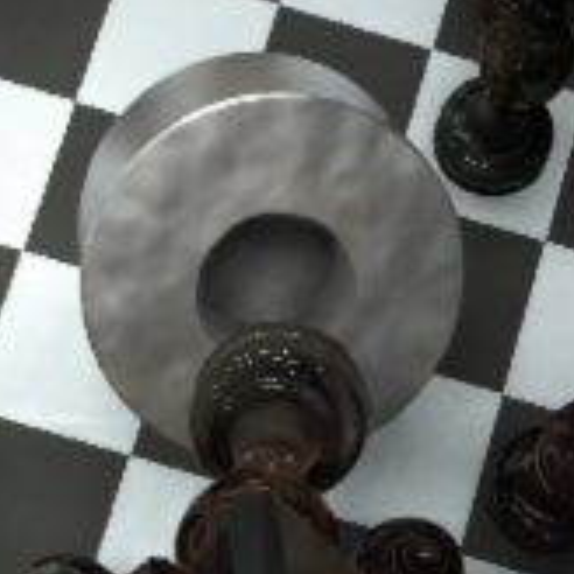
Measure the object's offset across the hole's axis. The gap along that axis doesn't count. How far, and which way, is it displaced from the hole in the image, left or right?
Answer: 6 mm left

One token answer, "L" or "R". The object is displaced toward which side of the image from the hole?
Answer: L

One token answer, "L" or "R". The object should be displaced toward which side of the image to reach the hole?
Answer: R

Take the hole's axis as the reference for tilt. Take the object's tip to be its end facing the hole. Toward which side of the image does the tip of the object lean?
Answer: Right
